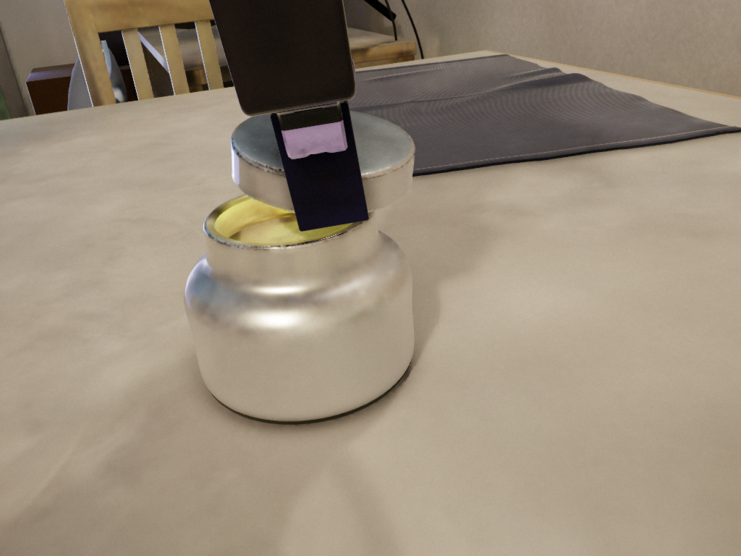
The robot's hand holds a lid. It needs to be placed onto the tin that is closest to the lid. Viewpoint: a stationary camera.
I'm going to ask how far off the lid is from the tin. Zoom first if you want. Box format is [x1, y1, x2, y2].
[120, 0, 520, 400]
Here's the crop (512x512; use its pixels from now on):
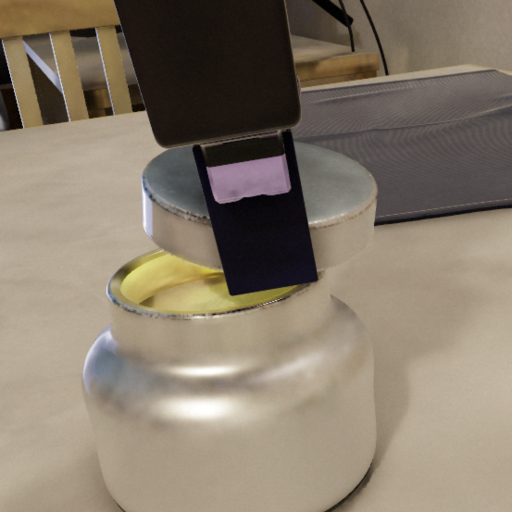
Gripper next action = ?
Tilt the lid's top 7 degrees left and 8 degrees to the far side, pivoting on its lower end. Shift the lid 13.2 mm left and 11.6 mm to the near side. Then slide it straight on.
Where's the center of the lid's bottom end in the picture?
(259, 221)
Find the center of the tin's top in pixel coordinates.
(216, 270)
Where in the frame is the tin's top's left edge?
(104, 282)
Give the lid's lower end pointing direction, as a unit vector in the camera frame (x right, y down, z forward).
[-0.07, 0.82, 0.57]
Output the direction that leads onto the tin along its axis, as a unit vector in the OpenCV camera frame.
[0.07, 0.89, 0.46]
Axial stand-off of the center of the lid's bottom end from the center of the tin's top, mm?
8.6 mm
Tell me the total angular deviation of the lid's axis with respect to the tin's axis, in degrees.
11
